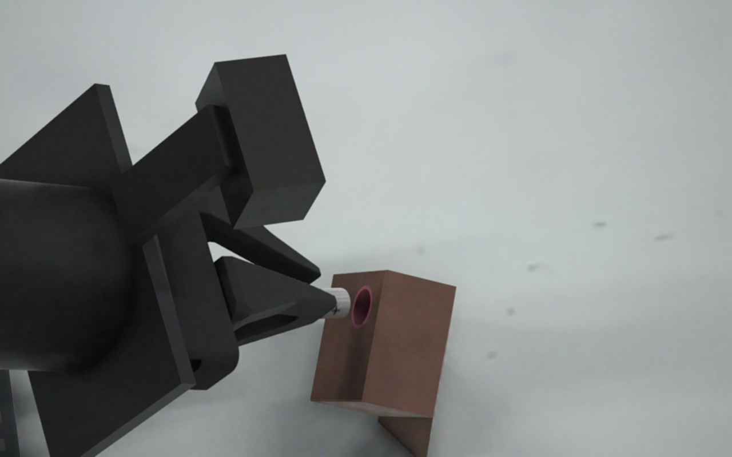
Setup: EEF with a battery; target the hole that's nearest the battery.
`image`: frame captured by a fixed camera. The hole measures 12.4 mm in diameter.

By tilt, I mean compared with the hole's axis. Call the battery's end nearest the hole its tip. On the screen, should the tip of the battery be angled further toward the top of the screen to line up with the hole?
No

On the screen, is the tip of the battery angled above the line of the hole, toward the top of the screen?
Yes

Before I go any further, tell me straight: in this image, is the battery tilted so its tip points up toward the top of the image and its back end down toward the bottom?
Yes

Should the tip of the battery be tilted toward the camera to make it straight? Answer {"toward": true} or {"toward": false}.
{"toward": true}

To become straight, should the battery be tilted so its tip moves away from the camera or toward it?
It should be tilted so its tip moves toward the camera.

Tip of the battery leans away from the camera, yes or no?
Yes
